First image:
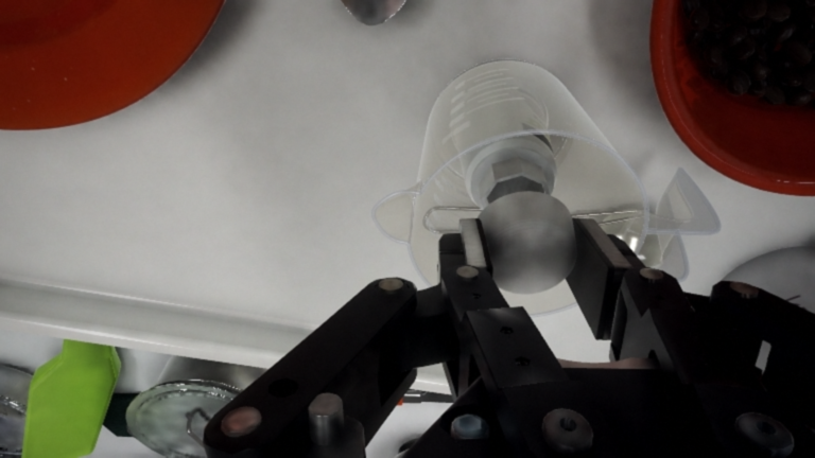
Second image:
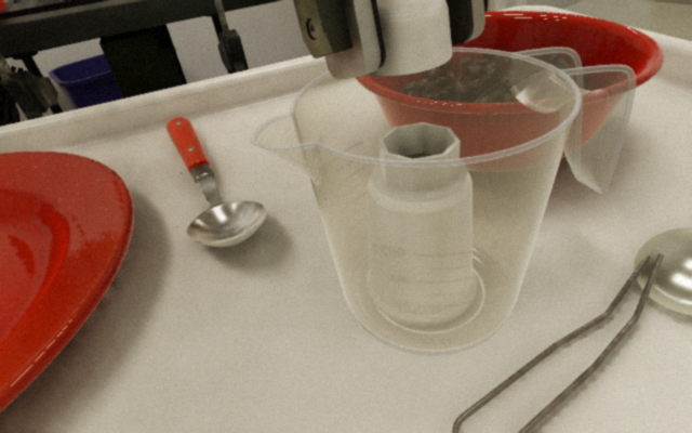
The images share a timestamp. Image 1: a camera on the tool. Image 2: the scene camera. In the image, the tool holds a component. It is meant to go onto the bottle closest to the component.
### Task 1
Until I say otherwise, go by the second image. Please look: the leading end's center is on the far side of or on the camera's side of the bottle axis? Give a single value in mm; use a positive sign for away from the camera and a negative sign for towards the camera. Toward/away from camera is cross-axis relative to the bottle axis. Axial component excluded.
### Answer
3.7
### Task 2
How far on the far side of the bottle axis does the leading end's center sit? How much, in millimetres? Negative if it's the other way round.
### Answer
3.7
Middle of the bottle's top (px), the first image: x=516, y=202
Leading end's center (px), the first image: x=522, y=232
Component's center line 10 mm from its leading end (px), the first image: x=527, y=252
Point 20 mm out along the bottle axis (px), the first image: x=524, y=236
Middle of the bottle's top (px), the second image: x=418, y=140
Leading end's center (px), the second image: x=396, y=56
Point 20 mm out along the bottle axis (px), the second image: x=417, y=80
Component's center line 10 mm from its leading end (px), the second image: x=395, y=20
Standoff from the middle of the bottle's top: 26.3 mm
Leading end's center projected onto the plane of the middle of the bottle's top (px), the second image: x=400, y=136
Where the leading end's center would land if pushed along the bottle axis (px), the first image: x=512, y=188
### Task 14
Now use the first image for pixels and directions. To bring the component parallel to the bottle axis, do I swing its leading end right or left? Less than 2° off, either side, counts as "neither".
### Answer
neither
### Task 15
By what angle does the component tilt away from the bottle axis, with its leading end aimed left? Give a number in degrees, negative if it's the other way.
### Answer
1
